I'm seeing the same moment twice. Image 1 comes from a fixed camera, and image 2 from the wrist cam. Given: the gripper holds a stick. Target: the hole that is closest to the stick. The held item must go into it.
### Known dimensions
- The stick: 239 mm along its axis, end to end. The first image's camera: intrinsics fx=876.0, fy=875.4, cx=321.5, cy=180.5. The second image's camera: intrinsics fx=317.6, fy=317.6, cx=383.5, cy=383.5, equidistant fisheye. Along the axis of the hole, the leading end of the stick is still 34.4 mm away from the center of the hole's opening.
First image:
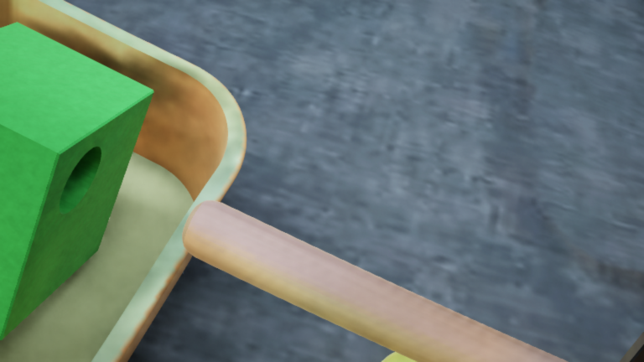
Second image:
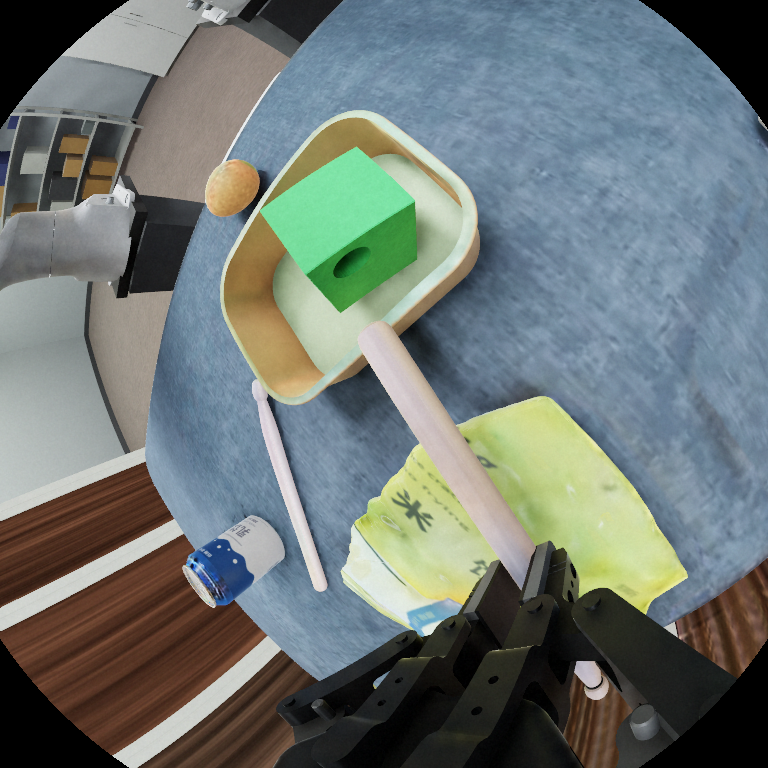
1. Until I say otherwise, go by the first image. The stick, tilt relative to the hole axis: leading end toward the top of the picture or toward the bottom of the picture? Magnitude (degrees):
Down, 2 deg

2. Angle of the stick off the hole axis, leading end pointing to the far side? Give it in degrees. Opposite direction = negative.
3

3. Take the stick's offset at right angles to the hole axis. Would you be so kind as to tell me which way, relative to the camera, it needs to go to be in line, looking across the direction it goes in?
Away from the camera

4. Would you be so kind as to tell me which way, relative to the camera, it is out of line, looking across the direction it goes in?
Toward the camera

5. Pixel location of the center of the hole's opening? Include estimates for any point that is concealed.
[80, 180]

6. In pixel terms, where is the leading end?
[190, 221]

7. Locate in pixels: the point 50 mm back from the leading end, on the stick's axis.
[372, 305]

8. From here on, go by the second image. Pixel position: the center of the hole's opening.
[352, 262]

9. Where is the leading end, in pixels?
[369, 328]

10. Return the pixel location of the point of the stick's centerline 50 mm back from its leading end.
[440, 434]

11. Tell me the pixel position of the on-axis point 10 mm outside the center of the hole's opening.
[364, 277]

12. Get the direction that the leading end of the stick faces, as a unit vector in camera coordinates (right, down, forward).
[-0.54, -0.82, 0.17]

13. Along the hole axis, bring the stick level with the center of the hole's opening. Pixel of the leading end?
[324, 268]

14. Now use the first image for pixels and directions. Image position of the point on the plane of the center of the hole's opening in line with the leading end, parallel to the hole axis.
[70, 160]
